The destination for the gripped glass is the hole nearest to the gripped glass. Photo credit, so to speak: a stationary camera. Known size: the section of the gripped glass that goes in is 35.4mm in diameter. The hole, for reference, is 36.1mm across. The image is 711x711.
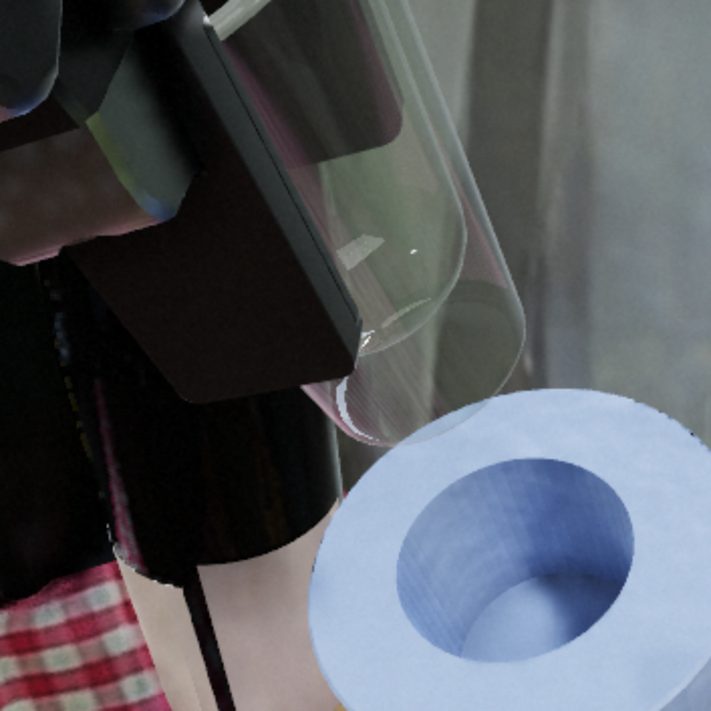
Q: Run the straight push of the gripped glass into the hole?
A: No. Swing the gripped glass's back end 7° right and 3° towards the camera, pivoting on its leading end. Shift the gripped glass 0.0187 m towards the camera. Then guide it straight in.
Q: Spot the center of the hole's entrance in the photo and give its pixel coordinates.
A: (510, 553)
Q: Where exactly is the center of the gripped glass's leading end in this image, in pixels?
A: (429, 368)
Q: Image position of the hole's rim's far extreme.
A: (474, 471)
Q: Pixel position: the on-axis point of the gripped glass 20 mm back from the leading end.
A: (359, 259)
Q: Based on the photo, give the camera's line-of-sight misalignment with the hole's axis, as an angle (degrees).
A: 37
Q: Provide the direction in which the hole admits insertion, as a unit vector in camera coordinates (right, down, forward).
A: [0.32, 0.53, 0.79]
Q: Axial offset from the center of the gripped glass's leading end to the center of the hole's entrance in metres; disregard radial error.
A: 0.0228 m
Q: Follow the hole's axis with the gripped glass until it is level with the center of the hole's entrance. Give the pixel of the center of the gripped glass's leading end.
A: (474, 468)
